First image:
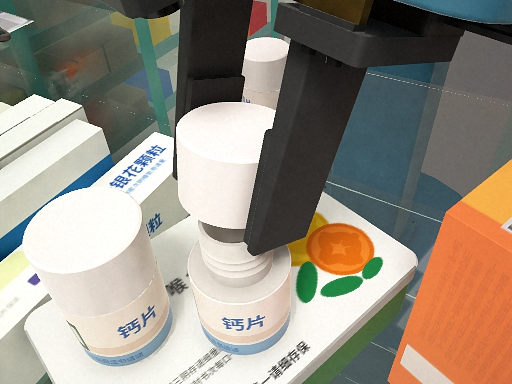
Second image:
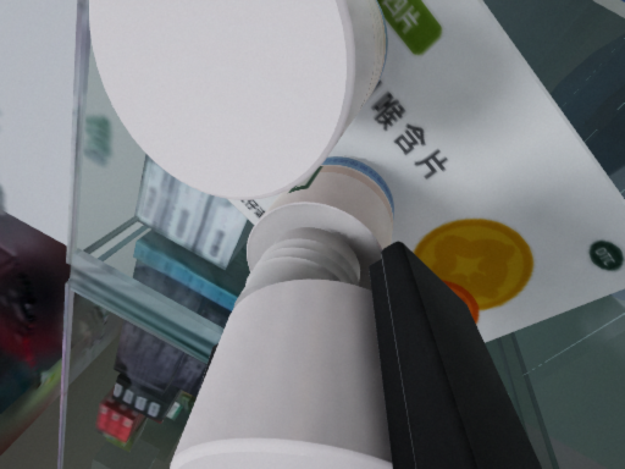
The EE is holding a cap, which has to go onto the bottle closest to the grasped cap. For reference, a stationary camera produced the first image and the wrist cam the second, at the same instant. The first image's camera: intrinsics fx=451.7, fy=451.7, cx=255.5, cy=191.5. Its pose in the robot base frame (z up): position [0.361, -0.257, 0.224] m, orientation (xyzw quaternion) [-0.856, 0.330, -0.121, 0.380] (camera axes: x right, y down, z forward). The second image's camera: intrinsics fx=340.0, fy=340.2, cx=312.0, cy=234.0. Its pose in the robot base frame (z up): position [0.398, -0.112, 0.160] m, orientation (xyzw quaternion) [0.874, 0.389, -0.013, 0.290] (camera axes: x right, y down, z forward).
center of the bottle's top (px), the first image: (234, 217)
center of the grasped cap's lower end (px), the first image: (234, 192)
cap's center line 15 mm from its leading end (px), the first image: (236, 157)
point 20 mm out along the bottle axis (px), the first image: (230, 175)
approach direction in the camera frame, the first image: [0.04, 0.73, 0.68]
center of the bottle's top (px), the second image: (287, 330)
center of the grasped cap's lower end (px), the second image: (323, 349)
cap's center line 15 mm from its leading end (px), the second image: (314, 425)
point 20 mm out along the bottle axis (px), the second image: (251, 415)
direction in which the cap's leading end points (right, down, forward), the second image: [0.12, -0.60, 0.79]
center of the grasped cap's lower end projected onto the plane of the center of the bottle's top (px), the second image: (327, 335)
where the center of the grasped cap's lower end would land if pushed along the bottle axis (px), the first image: (235, 200)
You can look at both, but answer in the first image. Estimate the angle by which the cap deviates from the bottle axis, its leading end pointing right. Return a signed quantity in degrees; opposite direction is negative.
-7
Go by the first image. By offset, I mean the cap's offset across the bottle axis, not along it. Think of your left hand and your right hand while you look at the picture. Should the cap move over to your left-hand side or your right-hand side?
It should move over to the left-hand side.
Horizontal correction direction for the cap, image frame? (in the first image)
left
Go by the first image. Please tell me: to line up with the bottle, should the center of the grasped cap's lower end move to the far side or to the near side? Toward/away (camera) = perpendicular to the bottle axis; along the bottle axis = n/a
near side
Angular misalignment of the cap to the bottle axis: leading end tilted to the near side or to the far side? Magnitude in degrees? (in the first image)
6 degrees to the near side
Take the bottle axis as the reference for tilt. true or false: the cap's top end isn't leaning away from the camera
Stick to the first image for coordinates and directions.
false
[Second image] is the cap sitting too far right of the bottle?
yes
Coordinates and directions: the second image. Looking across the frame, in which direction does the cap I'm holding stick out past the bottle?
To the right.
